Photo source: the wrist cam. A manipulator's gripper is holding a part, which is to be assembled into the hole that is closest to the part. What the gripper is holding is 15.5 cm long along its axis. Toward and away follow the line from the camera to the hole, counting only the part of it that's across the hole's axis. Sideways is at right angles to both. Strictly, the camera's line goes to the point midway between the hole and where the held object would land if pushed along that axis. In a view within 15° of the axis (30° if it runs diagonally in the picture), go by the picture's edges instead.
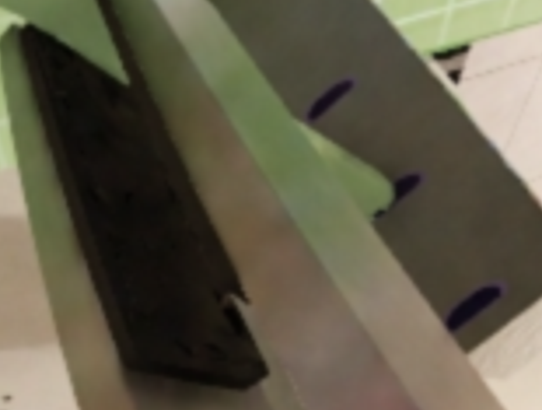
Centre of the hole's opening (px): (394, 193)
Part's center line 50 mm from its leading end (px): (245, 124)
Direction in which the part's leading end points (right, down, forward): [0.51, 0.39, 0.77]
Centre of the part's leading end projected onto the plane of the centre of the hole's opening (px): (405, 226)
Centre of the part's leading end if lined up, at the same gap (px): (366, 175)
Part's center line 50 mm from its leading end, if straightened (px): (251, 138)

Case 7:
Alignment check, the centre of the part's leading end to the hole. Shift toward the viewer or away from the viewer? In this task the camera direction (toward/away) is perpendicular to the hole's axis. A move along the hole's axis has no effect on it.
Away

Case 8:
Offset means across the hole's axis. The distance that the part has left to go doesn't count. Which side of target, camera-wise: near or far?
Near.

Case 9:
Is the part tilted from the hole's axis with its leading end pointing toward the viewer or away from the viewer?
Toward

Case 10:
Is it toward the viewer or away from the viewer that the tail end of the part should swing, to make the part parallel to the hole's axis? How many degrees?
Toward, 3°

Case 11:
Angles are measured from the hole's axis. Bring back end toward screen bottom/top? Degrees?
Toward screen bottom, 2°

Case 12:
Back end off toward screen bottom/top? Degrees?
Toward screen top, 2°
